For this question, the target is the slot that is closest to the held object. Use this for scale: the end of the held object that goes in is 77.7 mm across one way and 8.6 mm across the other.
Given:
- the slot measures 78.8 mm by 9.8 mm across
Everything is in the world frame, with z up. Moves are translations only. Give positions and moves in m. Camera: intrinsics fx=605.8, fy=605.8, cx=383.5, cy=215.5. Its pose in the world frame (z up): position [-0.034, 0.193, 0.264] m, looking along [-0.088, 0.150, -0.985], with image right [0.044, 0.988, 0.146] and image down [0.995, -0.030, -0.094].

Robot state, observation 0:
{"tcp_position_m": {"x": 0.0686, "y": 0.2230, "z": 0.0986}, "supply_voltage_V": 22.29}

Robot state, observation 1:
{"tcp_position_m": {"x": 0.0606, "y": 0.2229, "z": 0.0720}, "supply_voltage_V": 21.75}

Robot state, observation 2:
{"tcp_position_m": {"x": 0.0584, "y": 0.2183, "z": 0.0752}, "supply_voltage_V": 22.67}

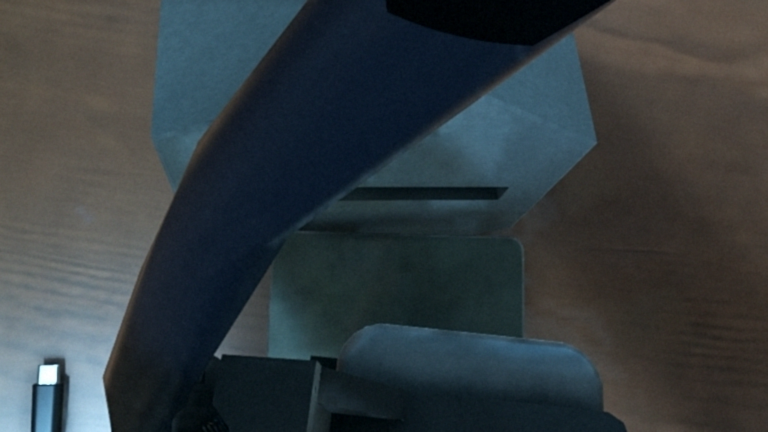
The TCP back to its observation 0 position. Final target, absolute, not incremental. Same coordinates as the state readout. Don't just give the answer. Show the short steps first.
Now at {"x": 0.0584, "y": 0.2183, "z": 0.0752}
Move by {"x": 0.0102, "y": 0.0047, "z": 0.0234}
x: 0.0584 + 0.0102 = 0.0686
y: 0.2183 + 0.0047 = 0.2230
z: 0.0752 + 0.0234 = 0.0986
=> {"x": 0.0686, "y": 0.2230, "z": 0.0986}

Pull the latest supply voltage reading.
22.67 V

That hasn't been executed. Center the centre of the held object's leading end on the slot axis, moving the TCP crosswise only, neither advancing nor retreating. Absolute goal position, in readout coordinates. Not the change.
{"x": 0.0522, "y": 0.2074, "z": 0.0967}
